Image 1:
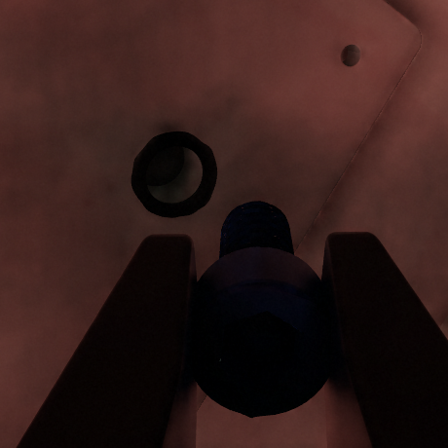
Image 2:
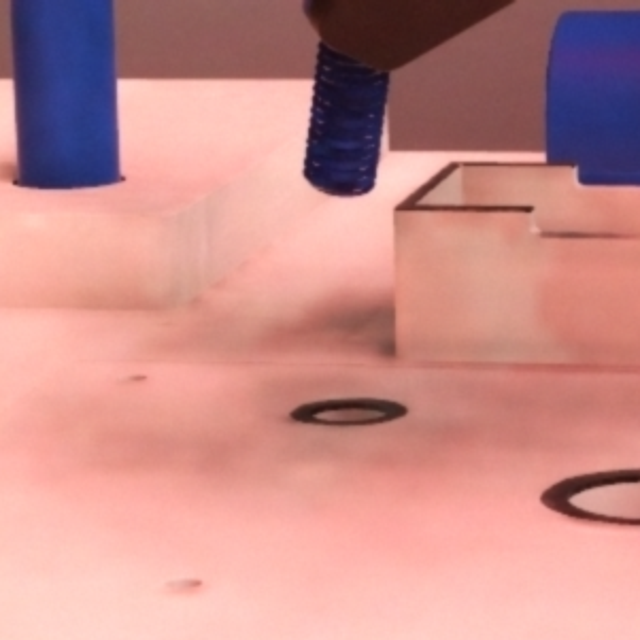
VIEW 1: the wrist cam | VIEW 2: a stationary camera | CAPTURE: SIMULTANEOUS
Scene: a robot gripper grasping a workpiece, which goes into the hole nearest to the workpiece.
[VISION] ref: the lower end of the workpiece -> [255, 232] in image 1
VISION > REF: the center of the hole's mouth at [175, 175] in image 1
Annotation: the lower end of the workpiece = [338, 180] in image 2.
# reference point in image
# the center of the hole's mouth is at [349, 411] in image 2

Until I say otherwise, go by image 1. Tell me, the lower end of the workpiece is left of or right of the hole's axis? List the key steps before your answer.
Leading end at [255, 232], hole at [175, 175]
Gap along the axis ≈ 25.4 mm
Pushed straight in, it lands at [191, 176]
Its miss has a component of 16.2 px right
Scale that way ≈ 6.59 px/mm
Offset = 16.2 / 6.59 = 2.5 mm
Answer: Right
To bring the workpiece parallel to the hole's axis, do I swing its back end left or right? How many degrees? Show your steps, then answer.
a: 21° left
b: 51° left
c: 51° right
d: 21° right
Leading end at [255, 232]
20 mm back along its center line: [259, 308]
If it were straight, that would be at [335, 300]
The difference has a component of 71.0 px left
At about 9.93 px/mm, that's 71.0 / 9.93 = 7.2 mm
Its back end leans asin(7.2 / 20) = 21° that way, so its leading end points right
Answer: d
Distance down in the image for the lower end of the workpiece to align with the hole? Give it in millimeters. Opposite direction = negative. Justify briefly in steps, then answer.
Leading end at [255, 232], hole at [175, 175]
Gap along the axis ≈ 25.4 mm
Pushed straight in, it lands at [191, 176]
Its miss has a component of 2.4 px down in the image
Scale that way ≈ 6.55 px/mm
Offset = 2.4 / 6.55 = 0.4 mm
Answer: -0.4
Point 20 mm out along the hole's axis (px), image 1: [220, 217]
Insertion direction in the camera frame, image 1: [-0.36, -0.25, 0.90]
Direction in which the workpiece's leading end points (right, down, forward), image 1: [-0.01, -0.27, 0.96]
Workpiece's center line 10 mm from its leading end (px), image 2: [349, 98]
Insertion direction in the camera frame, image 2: [0.03, 0.97, 0.26]
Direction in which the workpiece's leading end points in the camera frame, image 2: [-0.09, 0.82, 0.56]
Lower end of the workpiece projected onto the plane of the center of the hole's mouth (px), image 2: [344, 406]
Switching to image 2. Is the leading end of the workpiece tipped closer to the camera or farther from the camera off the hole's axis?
Farther
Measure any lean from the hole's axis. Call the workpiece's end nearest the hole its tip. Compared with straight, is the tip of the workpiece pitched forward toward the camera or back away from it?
The tip is pitched back away from the camera.
